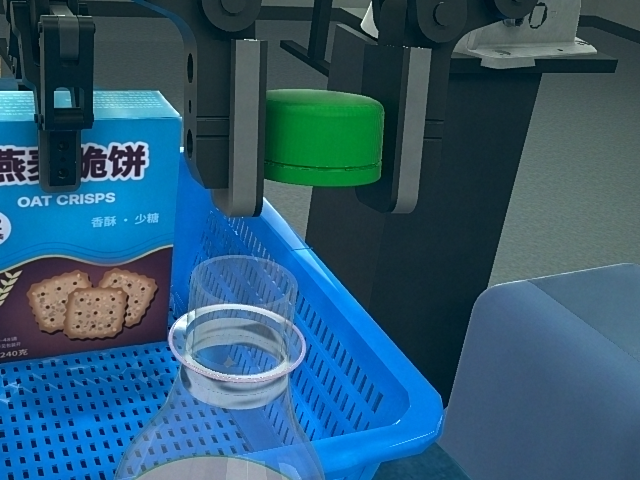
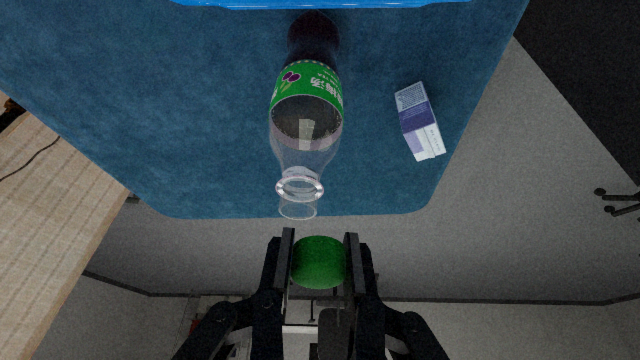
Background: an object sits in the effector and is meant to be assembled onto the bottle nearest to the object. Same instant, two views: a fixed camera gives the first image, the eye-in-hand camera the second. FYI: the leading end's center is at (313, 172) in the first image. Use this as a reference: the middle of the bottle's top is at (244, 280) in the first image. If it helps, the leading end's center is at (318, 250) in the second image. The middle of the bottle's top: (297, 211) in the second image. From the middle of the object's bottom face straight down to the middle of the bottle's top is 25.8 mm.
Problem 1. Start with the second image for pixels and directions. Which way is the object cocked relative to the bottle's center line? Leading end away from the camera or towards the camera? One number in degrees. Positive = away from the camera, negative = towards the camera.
+11
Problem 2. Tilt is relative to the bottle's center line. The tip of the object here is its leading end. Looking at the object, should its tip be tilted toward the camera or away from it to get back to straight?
toward
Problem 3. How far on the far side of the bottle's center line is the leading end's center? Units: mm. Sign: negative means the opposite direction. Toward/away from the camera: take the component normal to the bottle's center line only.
-3.1
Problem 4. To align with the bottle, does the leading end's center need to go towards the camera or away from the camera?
Away
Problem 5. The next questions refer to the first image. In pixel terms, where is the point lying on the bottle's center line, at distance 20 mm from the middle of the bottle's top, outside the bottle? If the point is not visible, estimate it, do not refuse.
(253, 202)
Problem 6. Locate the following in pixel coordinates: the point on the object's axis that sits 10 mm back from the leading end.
(316, 128)
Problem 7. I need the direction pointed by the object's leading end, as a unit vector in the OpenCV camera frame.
[-0.07, 0.96, 0.27]
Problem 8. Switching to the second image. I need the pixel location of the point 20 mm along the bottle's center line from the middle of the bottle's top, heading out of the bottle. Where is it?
(294, 241)
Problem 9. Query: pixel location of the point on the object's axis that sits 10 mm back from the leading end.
(318, 266)
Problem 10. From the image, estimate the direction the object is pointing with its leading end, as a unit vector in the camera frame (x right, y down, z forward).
[0.02, -0.69, 0.72]
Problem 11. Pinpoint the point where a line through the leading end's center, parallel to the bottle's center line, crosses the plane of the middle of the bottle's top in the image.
(320, 210)
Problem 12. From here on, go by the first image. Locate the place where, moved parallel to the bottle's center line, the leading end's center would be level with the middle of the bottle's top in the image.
(299, 270)
